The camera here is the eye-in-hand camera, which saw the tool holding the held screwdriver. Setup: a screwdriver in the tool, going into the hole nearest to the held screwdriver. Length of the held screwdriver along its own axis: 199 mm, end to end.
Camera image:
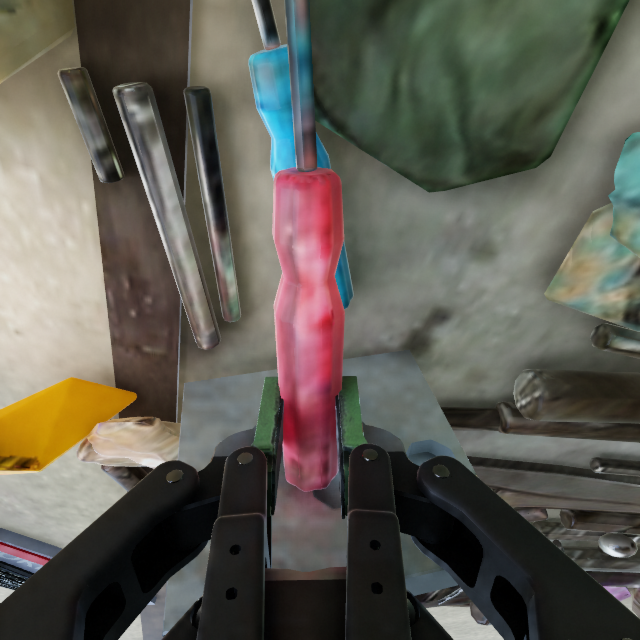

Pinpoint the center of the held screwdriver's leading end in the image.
(311, 471)
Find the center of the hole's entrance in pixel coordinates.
(337, 480)
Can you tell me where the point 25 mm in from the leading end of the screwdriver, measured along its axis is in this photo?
(309, 429)
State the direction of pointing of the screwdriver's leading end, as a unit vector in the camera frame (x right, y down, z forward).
[0.01, 0.86, 0.51]
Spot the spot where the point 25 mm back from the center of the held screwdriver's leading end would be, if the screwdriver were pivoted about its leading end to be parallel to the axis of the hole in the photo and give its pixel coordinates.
(309, 436)
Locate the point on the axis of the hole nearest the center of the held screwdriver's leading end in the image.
(338, 471)
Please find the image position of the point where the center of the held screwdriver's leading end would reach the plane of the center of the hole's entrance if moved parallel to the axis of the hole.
(311, 480)
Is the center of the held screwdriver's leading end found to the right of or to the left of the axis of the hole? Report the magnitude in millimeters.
11.8 mm left
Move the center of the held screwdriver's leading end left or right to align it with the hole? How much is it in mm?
11.8 mm right
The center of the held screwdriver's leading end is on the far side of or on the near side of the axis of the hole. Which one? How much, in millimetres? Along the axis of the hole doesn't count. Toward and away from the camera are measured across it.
0.2 mm to the far side
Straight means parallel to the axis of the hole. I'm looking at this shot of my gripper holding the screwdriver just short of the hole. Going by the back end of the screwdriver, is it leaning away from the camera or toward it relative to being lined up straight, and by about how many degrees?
Away from the camera, 8°
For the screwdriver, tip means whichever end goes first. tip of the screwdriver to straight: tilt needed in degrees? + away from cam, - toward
+8°
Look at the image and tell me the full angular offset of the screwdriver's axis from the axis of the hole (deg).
8
